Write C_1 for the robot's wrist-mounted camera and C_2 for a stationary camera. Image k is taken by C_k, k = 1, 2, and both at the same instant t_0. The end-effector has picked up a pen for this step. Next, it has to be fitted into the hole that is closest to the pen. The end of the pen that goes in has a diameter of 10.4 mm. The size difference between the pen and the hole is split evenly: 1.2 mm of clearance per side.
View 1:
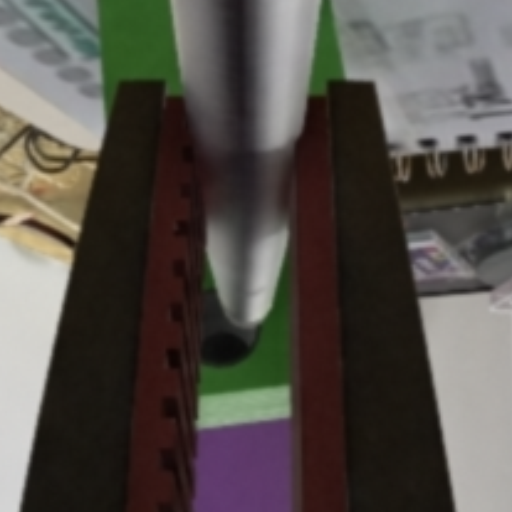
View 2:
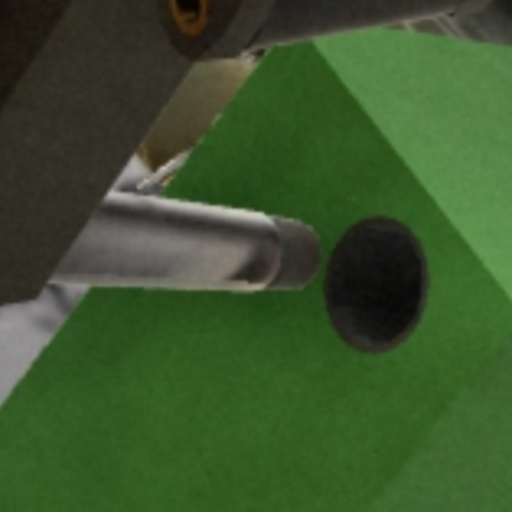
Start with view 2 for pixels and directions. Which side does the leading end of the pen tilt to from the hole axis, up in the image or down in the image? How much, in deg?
up, 1°
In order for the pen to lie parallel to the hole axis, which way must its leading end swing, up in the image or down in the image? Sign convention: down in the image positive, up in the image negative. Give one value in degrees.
+1
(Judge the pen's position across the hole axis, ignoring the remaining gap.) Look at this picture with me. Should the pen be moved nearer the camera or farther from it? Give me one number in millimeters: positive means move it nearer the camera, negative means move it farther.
+5 mm
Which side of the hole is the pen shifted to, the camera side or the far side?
The far side, 5 mm.
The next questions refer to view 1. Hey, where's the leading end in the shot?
[246, 307]
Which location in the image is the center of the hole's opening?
[219, 327]
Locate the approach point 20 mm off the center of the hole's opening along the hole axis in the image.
[217, 301]
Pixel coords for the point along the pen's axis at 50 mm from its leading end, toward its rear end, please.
[245, 206]
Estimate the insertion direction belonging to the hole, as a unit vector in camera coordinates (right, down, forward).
[-0.06, 0.25, 0.97]
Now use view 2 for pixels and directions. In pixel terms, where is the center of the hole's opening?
[376, 284]
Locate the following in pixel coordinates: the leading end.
[299, 255]
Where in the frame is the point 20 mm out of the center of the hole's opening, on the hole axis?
[253, 269]
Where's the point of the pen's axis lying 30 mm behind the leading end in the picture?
[110, 238]
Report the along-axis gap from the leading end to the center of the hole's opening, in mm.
8 mm
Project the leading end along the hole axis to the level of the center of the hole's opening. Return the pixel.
[346, 261]
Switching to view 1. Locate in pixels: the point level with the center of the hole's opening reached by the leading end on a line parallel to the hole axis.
[245, 317]
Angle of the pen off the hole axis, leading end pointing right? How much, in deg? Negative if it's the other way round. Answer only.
+1
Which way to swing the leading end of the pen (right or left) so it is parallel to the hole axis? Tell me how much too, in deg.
left, 1°
